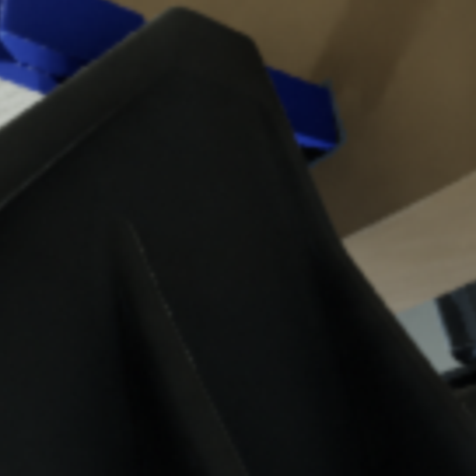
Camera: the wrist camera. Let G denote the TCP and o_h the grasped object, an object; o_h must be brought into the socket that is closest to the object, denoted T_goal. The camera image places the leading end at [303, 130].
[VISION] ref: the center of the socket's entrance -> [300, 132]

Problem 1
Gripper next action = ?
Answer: Roll the object 9° counterclockwise, as seen from its rear end. Move the object 2 mm away from the camera. Then guide it straight in.
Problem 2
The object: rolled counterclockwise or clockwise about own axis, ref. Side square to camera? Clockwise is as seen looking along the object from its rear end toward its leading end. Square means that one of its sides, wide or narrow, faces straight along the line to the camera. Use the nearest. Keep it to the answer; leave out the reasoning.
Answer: Counterclockwise
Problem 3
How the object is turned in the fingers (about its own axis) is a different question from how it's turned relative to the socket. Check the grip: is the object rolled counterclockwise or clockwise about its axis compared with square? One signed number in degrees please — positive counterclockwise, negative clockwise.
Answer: -10
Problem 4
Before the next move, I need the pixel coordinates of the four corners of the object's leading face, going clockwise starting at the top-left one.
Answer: [270, 116], [332, 89], [339, 145], [274, 170]
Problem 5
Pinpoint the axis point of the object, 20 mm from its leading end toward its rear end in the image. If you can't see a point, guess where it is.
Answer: [185, 90]
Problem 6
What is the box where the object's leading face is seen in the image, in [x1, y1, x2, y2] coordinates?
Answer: [270, 89, 339, 170]
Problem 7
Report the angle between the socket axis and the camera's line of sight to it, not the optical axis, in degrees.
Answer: 44
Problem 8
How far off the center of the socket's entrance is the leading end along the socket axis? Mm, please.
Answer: 2 mm
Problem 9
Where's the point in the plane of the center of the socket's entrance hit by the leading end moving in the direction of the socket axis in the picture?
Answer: [312, 133]
